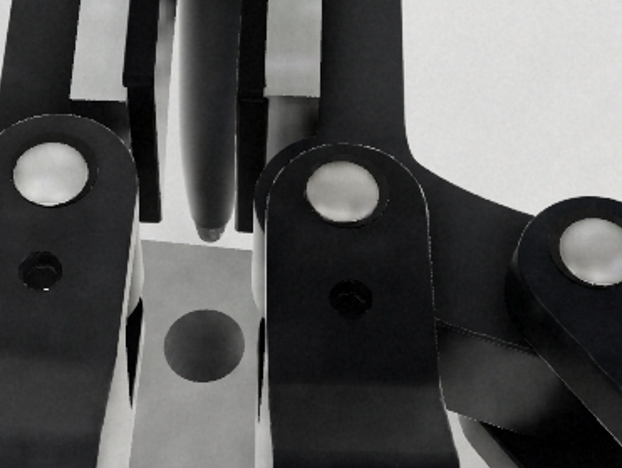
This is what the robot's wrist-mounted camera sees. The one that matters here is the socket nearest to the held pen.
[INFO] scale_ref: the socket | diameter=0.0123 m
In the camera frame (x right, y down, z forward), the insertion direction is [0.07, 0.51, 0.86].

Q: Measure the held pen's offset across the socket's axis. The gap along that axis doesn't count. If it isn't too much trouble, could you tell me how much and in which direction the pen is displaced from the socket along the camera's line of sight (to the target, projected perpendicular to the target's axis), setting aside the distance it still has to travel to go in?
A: 5.8 mm away from the camera

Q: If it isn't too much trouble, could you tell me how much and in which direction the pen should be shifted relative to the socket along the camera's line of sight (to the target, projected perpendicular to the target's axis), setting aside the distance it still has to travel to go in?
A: 5.8 mm toward the camera

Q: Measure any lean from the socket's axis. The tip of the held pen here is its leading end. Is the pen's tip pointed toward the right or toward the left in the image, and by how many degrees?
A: Toward the left, 5°

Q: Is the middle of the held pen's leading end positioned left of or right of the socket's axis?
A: right

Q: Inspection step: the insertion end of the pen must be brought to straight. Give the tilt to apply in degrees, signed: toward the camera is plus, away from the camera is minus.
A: 5°
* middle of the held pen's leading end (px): (210, 233)
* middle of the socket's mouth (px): (204, 345)
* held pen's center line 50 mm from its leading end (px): (218, 21)
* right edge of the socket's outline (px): (244, 338)
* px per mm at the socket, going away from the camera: 5.9
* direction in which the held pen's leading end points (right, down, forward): [-0.03, 0.45, 0.89]
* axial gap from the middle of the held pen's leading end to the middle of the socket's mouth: 22.0 mm
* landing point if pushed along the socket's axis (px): (222, 307)
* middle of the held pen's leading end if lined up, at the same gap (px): (190, 273)
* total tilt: 7°
